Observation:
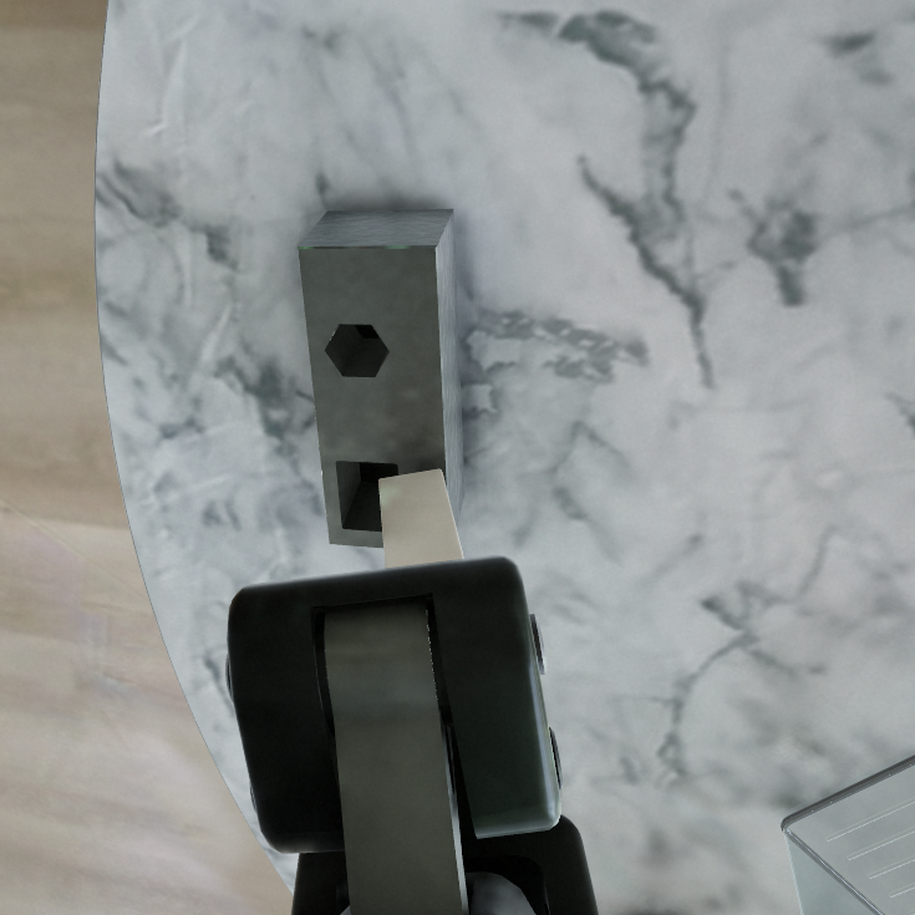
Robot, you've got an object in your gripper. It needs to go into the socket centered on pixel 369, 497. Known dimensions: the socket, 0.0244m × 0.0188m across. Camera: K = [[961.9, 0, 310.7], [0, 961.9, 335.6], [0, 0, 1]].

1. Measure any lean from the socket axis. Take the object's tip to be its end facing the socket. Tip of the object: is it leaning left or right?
Left.
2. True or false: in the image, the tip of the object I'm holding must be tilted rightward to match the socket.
True
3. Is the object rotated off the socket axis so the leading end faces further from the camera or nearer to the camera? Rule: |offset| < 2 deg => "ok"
Further
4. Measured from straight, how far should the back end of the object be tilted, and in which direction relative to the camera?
15.3°, away from the camera
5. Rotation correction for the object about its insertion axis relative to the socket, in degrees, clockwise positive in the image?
+7.0
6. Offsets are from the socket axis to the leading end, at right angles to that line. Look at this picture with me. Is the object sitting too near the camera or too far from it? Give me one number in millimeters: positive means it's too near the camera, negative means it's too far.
+9.6 mm
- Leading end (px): (416, 511)
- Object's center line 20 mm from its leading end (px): (421, 541)
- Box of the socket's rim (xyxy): [335, 460, 402, 533]
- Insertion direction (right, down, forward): [0.26, -0.40, 0.88]
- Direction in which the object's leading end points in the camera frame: [0.04, -0.21, 0.98]
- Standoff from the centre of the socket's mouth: 12.3 mm
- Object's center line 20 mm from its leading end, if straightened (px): (404, 554)
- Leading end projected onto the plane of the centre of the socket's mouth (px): (423, 487)
